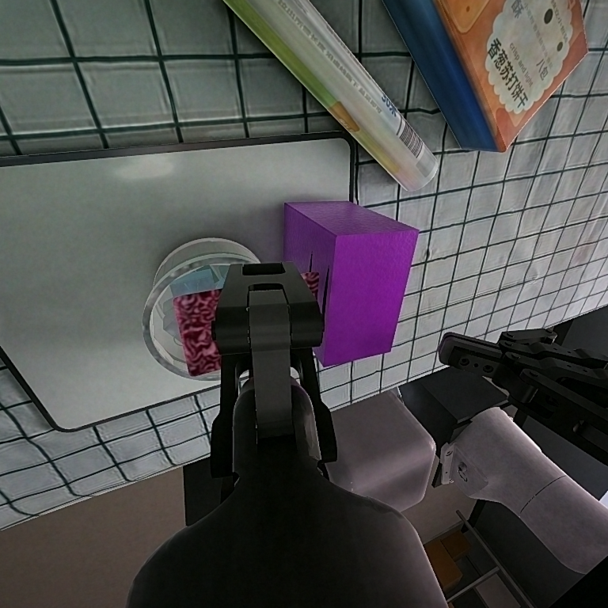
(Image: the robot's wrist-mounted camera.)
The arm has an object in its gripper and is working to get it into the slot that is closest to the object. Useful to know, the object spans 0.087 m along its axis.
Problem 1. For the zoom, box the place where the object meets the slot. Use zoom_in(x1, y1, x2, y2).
zoom_in(130, 150, 370, 390)
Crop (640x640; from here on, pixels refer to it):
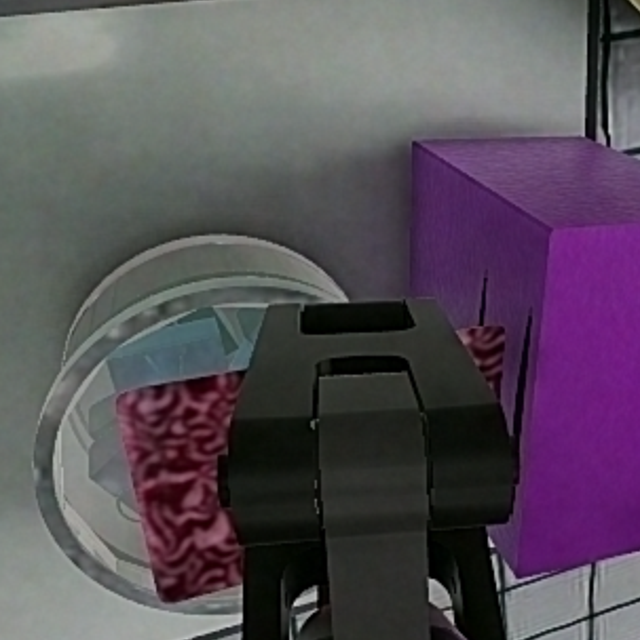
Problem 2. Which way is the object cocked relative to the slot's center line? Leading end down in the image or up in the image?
Up
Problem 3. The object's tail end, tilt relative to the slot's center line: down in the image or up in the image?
Down
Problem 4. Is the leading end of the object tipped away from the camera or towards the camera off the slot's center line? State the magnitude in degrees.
2.2° away
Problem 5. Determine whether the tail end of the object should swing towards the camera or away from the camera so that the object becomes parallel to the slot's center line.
Away
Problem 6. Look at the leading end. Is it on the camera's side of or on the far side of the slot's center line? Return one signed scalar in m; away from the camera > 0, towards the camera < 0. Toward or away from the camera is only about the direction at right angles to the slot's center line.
0.0001
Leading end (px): (499, 423)
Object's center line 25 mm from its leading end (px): (407, 443)
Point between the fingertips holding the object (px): (357, 466)
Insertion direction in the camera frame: [0.93, -0.14, 0.34]
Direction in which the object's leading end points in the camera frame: [0.91, -0.19, 0.38]
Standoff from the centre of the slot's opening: 0.0050 m
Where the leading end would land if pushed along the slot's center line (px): (517, 420)
